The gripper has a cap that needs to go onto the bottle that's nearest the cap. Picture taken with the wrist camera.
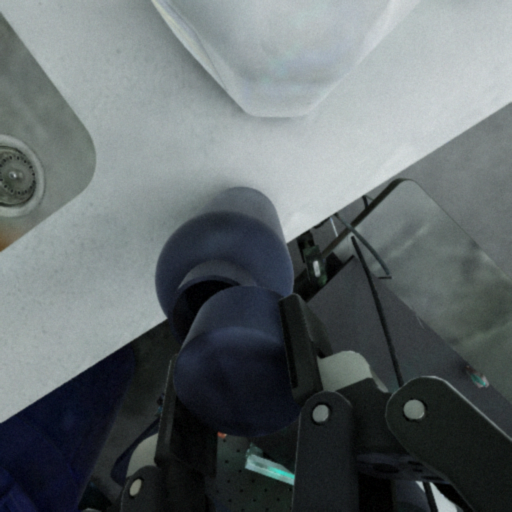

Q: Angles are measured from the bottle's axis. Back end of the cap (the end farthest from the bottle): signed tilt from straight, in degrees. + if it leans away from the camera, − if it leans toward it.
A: 8.0°
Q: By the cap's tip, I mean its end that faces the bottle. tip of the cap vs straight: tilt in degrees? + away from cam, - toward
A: -8.0°
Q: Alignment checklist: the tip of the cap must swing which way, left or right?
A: left
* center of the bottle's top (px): [213, 318]
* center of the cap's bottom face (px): [250, 334]
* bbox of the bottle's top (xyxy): [167, 275, 258, 359]
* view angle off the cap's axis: 35.5°
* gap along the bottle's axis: 9.5 mm
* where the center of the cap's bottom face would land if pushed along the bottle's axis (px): [251, 323]
